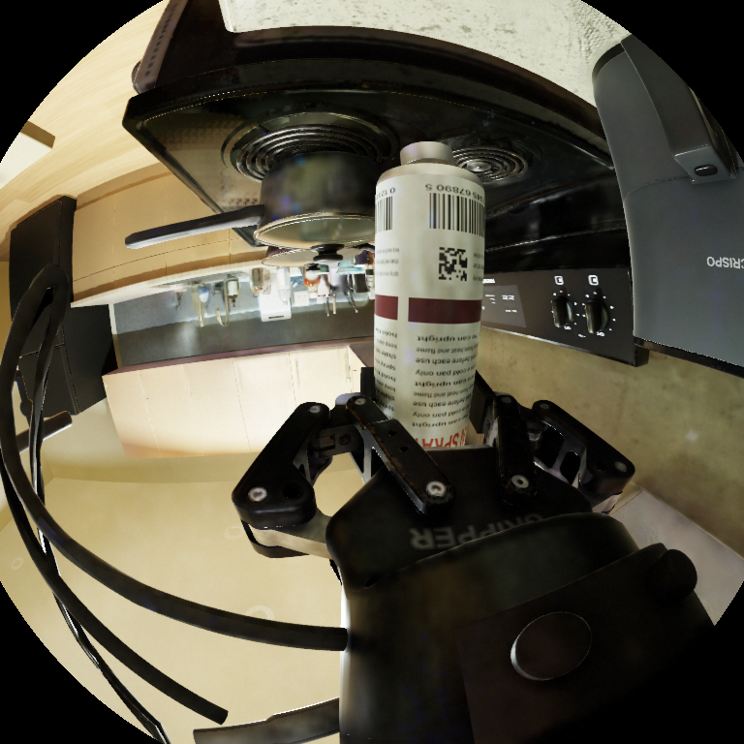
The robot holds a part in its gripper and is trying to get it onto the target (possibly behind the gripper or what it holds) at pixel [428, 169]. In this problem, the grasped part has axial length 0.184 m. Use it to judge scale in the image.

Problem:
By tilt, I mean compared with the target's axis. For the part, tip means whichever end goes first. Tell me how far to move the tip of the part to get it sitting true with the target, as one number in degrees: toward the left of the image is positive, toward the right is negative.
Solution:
5°
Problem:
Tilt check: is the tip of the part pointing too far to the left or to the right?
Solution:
right
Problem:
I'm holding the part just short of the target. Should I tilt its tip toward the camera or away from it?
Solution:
Away from the camera.
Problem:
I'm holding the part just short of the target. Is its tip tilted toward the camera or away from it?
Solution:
Toward the camera.
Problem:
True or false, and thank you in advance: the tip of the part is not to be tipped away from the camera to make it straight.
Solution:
False
